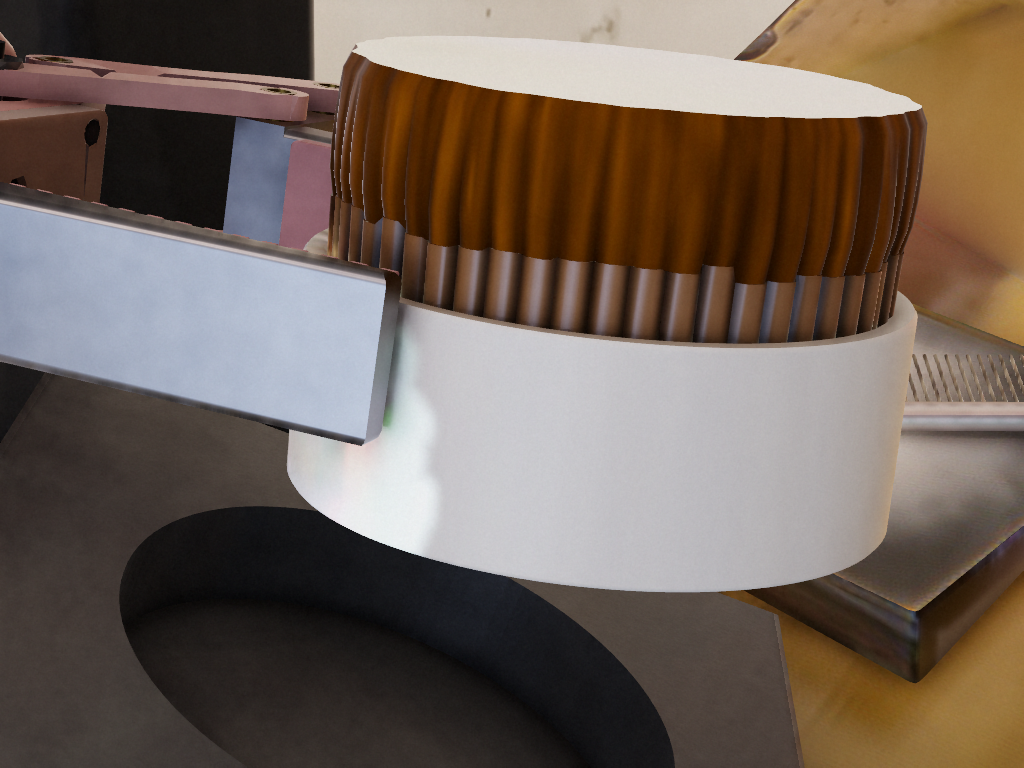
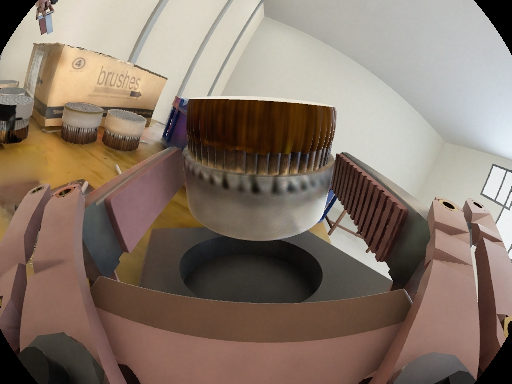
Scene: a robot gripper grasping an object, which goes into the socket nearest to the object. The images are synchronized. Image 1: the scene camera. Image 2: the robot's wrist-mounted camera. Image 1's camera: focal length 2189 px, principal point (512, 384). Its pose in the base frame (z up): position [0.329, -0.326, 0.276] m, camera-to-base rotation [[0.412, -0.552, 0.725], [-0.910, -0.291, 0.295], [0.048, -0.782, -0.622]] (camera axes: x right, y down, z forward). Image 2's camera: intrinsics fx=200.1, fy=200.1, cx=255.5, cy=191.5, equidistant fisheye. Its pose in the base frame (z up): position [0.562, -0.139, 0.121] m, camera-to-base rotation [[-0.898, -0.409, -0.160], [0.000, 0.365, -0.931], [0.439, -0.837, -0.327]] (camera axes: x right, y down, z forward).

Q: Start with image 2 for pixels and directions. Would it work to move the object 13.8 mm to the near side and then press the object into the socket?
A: Not yet. Swing the object's tail end 18° to the far side, pivoting on its leading end. Then make that move, and guide it straight in.
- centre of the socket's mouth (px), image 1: (403, 666)
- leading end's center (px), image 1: (584, 488)
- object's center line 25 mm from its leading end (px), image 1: (604, 309)
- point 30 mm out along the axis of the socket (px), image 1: (478, 490)
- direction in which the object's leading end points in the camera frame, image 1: [-0.10, 0.96, 0.25]
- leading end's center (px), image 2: (256, 195)
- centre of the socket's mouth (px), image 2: (251, 262)
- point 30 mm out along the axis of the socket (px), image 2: (254, 215)
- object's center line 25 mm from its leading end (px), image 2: (258, 155)
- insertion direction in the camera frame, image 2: [-0.07, 0.98, 0.18]
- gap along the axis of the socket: 38.3 mm
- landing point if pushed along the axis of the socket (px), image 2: (252, 252)
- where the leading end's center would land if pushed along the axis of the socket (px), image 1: (483, 715)
